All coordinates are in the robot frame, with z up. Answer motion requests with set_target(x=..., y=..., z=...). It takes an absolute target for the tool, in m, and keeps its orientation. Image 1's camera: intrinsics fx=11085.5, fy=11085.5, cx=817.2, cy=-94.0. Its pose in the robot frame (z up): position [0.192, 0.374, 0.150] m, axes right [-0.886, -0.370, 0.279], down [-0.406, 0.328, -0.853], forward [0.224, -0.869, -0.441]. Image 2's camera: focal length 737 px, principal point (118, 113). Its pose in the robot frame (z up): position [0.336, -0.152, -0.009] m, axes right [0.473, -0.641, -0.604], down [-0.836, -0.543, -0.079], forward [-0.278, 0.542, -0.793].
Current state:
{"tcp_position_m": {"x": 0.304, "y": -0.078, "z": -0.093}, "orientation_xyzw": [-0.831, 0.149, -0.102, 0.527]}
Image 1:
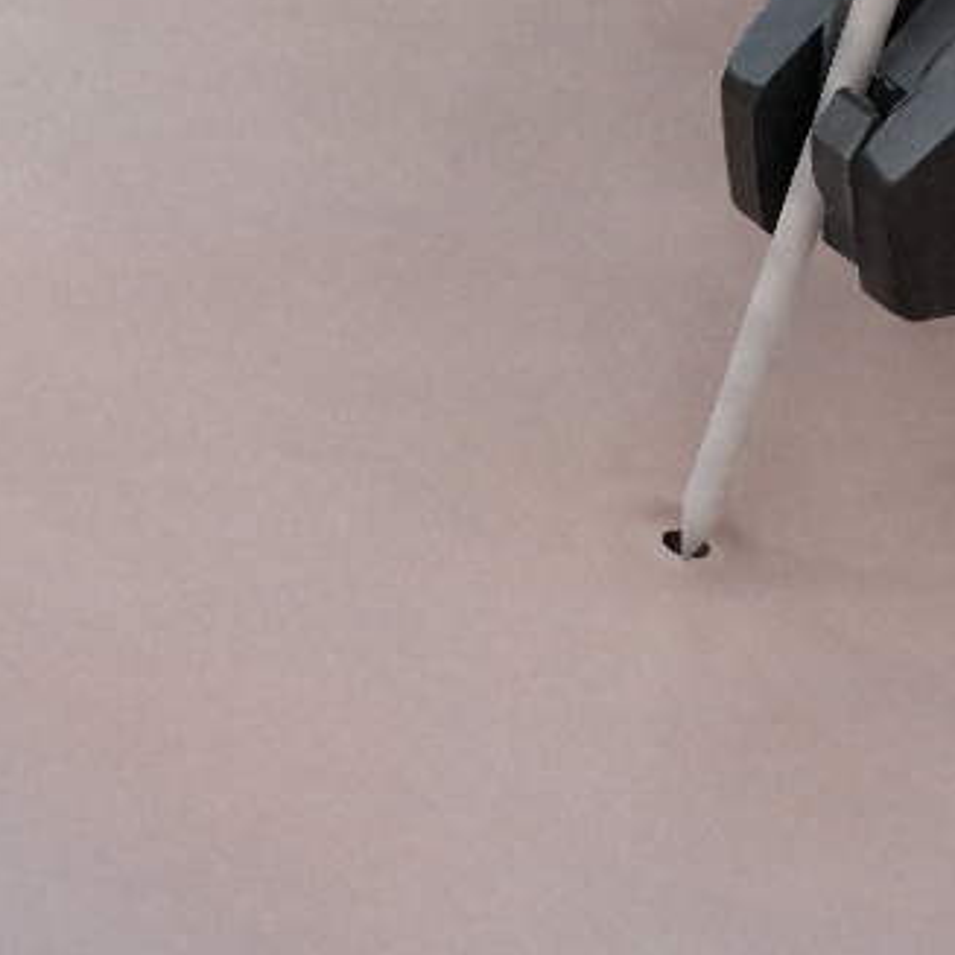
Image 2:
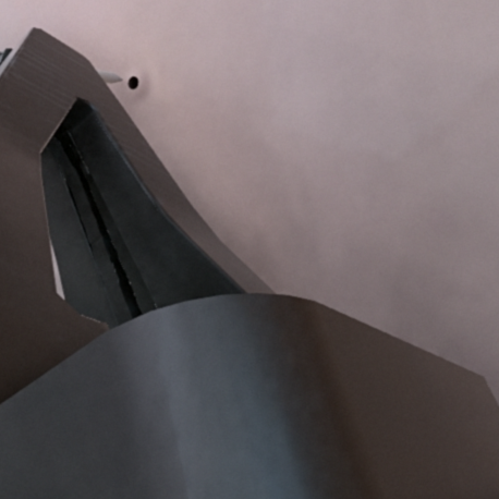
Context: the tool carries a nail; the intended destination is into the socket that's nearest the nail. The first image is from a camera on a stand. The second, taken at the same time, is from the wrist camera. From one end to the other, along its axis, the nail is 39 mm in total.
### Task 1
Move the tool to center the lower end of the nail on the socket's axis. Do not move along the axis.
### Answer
set_target(x=0.305, y=-0.080, z=-0.093)
